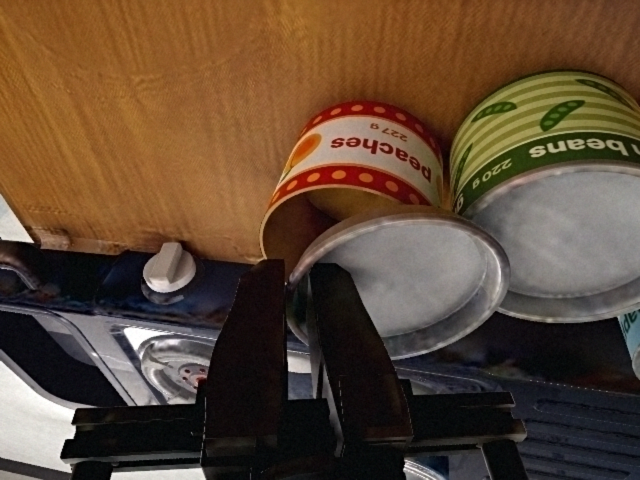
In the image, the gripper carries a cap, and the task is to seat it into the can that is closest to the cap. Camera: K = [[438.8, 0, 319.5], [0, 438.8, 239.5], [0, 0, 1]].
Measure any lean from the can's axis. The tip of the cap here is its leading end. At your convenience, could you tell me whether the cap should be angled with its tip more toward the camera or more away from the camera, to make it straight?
Toward

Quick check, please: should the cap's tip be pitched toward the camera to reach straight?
Yes

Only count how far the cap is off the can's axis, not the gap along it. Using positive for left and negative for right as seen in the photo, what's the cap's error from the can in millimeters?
-14.9 mm

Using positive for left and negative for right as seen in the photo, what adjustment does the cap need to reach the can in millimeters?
+14.9 mm

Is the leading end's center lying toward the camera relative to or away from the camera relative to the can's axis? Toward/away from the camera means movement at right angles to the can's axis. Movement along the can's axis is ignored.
toward

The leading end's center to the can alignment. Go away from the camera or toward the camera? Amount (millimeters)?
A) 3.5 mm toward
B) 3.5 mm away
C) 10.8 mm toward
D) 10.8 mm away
D

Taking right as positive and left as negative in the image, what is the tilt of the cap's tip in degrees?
-16.1°

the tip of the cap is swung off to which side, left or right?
left

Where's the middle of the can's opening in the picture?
(347, 256)

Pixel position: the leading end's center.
(390, 278)

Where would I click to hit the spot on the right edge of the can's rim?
(437, 271)

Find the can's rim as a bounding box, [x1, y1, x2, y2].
[263, 186, 439, 309]

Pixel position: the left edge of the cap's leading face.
(292, 283)

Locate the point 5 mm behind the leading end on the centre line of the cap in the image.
(393, 291)

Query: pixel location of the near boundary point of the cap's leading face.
(405, 203)

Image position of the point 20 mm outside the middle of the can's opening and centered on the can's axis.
(338, 301)

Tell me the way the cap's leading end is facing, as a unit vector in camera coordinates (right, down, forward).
[-0.09, -0.70, 0.71]

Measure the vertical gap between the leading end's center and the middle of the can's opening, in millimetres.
16.0

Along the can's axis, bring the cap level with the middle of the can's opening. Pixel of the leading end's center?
(394, 242)

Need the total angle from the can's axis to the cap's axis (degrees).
16.1
